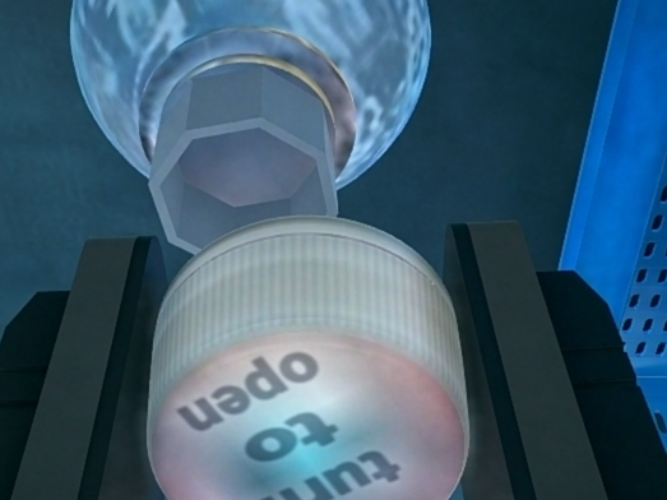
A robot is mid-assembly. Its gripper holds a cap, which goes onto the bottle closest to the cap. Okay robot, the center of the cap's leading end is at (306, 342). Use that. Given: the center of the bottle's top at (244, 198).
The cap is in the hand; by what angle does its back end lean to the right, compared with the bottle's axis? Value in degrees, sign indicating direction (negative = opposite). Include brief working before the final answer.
Leading end at (306, 342)
10 mm back along its center line: (307, 407)
If it were straight, that would be at (309, 415)
The difference has a component of 2.1 px to the left
At about 10.5 px/mm, that's 2.1 / 10.5 = 0.2 mm
Its back end leans asin(0.2 / 10) = 1° that way, so its leading end points to the right
Answer: -1
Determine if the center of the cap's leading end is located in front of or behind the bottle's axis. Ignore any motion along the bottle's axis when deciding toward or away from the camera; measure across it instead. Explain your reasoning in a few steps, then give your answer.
Leading end at (306, 342), bottle at (244, 198)
Gap along the axis ≈ 33.4 mm
Pushed straight on, it lands at (301, 163)
Its miss has a component of 35.7 px toward the viewer
Scale that way ≈ 6.25 px/mm
Offset = 35.7 / 6.25 = 5.7 mm
Answer: in front
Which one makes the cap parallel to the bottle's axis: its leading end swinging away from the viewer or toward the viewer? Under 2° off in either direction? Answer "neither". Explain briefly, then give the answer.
If it were straight, the cap would be seen about 44° from end-on
It's seen about 38° from end-on
Its back end leans 44 - 38 = 6° toward the viewer, so its leading end points away from the viewer
Answer: toward
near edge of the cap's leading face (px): (311, 212)
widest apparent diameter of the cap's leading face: 300 px
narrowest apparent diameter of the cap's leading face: 237 px
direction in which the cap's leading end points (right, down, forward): [0.01, -0.53, 0.85]
